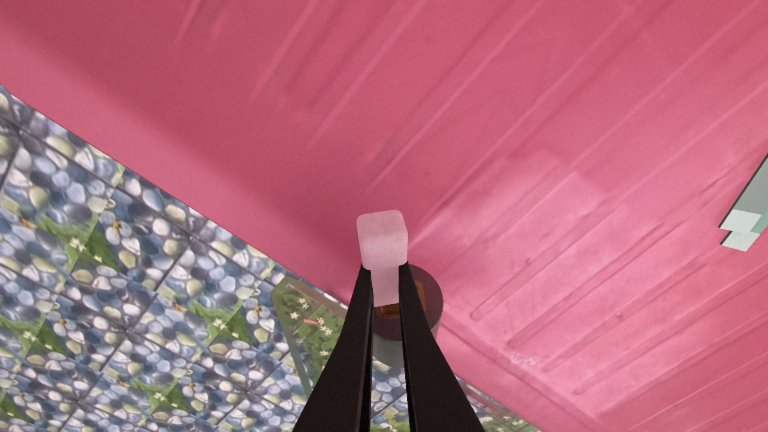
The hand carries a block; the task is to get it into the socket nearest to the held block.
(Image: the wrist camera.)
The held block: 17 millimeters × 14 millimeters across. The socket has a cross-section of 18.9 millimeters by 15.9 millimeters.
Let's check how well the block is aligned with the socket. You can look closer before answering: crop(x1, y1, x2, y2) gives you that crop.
crop(290, 180, 470, 360)
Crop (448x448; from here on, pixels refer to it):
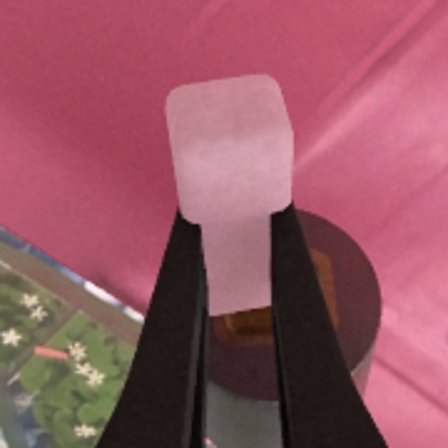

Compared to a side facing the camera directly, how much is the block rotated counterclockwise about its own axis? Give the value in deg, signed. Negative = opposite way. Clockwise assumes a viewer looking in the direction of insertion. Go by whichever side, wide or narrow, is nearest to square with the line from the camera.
+7

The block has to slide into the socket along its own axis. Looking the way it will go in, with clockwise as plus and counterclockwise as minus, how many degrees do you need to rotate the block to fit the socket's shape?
+9°

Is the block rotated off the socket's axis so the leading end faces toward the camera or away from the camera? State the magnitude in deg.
0°

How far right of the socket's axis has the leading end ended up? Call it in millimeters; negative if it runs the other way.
-7

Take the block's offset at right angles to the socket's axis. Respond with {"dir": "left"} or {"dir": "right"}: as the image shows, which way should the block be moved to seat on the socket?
{"dir": "right"}

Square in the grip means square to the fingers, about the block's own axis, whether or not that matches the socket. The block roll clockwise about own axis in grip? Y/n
No

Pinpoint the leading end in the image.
(237, 281)

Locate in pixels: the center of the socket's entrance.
(273, 295)

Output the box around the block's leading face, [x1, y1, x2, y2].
[190, 244, 287, 321]

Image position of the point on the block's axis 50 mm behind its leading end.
(227, 107)

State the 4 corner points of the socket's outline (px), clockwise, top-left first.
(224, 260), (319, 257), (326, 332), (225, 335)

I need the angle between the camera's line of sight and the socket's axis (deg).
27°

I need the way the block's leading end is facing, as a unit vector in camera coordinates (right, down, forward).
[0.03, 0.67, 0.74]

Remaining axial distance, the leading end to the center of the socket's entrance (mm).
7 mm

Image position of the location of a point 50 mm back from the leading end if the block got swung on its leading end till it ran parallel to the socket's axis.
(226, 105)
